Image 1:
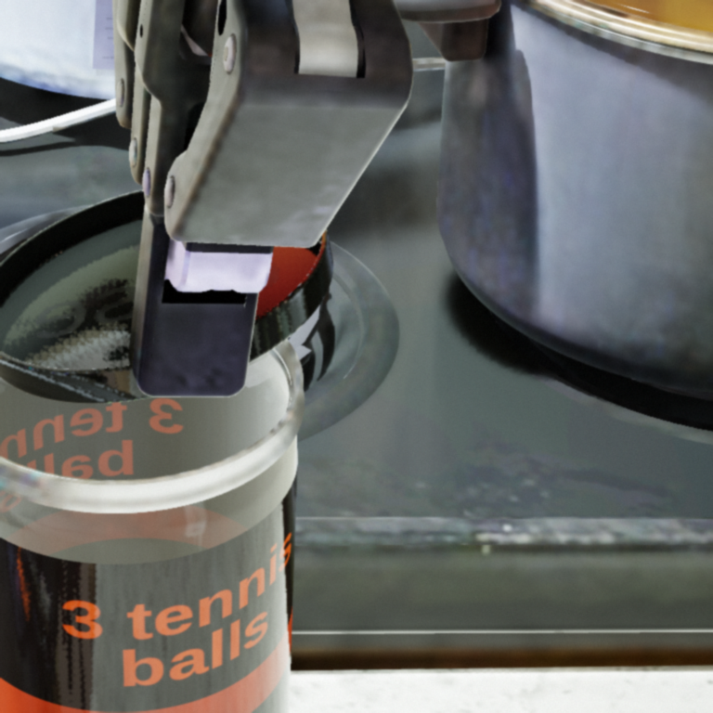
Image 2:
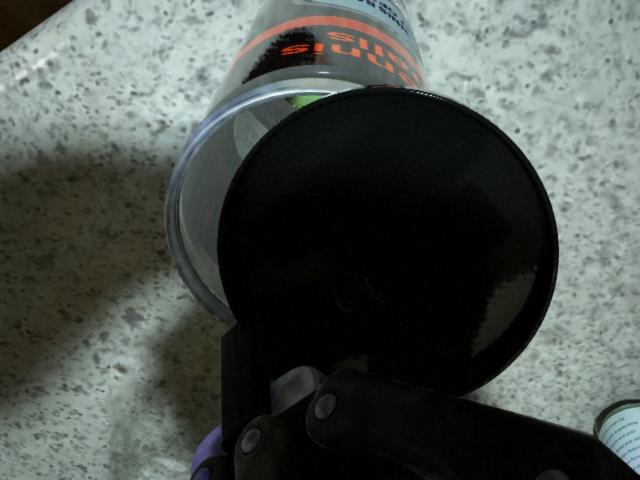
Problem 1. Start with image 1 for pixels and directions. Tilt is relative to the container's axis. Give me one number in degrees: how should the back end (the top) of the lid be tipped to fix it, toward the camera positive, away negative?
+2°
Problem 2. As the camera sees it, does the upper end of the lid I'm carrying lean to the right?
No
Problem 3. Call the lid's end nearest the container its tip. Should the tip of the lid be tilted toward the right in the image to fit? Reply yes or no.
no
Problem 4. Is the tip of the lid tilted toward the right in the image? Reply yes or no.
yes
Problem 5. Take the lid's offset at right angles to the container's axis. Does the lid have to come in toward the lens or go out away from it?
in
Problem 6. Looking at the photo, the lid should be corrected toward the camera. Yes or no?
Yes
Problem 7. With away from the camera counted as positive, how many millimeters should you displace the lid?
-15 mm
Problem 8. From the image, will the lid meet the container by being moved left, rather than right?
Yes
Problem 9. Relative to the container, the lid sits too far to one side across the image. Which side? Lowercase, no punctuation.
right
